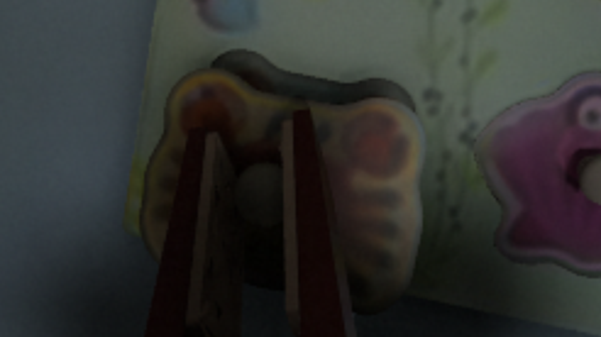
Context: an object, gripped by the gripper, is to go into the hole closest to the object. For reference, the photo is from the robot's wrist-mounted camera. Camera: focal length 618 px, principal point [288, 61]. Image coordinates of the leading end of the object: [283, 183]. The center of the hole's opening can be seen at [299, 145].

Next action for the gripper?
Tilt the object's back end 6° to the right and 13° away from the viewer, pivoting on its leading end. Twist it 3° clockwise, as seen from its back end. Move the object 0.9 mm to the right. Then push it straight in.
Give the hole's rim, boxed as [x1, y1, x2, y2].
[186, 49, 414, 239]
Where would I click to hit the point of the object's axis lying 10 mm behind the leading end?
[276, 187]
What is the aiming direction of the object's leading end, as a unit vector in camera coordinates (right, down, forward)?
[0.14, 0.12, 0.98]
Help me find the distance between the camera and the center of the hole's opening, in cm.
16.6 cm
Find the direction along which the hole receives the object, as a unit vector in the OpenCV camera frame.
[0.10, -0.13, 0.99]
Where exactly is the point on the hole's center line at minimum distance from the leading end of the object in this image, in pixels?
[288, 182]
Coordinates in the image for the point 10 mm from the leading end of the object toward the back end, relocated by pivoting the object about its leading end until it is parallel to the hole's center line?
[278, 199]
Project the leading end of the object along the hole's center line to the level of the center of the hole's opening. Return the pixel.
[295, 146]
